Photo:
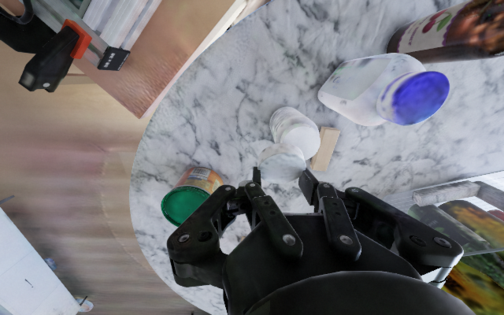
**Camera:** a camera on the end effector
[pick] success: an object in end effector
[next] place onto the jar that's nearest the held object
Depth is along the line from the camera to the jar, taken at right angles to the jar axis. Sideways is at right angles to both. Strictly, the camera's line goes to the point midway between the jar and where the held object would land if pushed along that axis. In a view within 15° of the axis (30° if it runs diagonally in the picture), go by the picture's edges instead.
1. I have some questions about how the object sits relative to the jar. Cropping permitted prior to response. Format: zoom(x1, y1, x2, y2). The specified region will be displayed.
zoom(200, 70, 340, 210)
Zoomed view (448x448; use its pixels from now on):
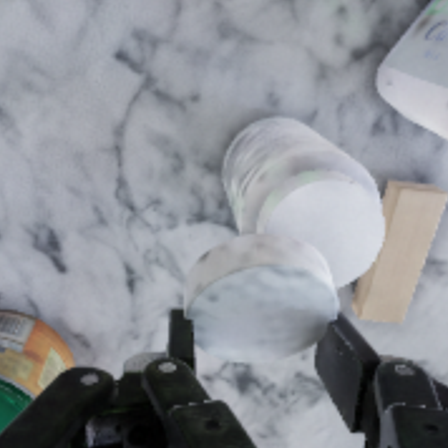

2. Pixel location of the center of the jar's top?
(323, 238)

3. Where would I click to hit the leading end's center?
(255, 287)

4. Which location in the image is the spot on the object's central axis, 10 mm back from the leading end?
(259, 310)

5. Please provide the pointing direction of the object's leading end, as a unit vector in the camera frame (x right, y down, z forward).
[0.00, -0.70, 0.72]

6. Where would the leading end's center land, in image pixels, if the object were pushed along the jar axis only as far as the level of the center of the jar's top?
(249, 269)

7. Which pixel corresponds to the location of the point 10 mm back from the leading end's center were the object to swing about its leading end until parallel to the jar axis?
(260, 302)

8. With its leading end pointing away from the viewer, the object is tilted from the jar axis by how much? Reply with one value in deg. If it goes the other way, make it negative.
-16.2

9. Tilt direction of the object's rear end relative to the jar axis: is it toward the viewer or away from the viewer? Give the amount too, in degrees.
away, 16.2 degrees

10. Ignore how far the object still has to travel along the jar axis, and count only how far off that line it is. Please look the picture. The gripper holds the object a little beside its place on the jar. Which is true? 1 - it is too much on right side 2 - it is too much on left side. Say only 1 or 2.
2

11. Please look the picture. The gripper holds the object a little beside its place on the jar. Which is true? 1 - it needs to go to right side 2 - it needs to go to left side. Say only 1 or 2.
1

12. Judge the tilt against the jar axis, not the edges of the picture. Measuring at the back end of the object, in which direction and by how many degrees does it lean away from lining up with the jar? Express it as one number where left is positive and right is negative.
+8.5°

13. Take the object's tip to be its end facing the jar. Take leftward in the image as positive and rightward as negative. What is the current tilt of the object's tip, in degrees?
-8.5°
